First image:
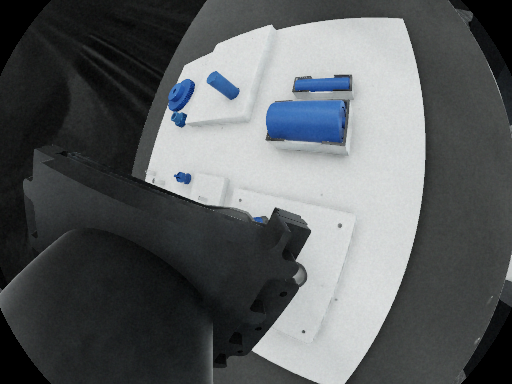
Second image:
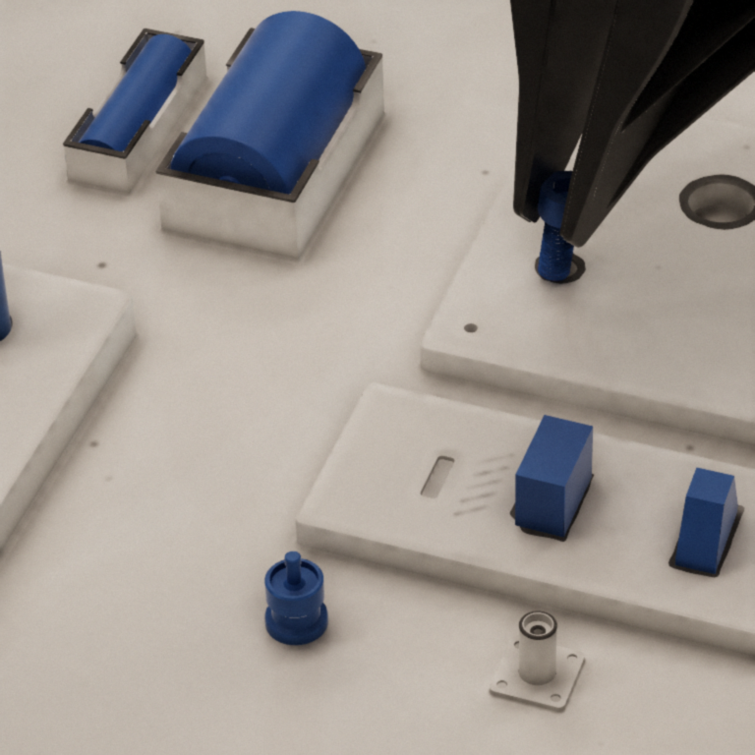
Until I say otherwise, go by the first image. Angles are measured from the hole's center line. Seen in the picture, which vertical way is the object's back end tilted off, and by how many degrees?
Down, 6°
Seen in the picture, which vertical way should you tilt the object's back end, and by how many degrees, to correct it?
Up, 6°
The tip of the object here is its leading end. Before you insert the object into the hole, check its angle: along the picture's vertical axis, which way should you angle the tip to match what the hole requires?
Down
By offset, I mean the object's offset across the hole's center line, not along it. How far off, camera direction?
3.3 mm too far from the camera.
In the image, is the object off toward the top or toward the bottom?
Top
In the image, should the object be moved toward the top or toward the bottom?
Bottom
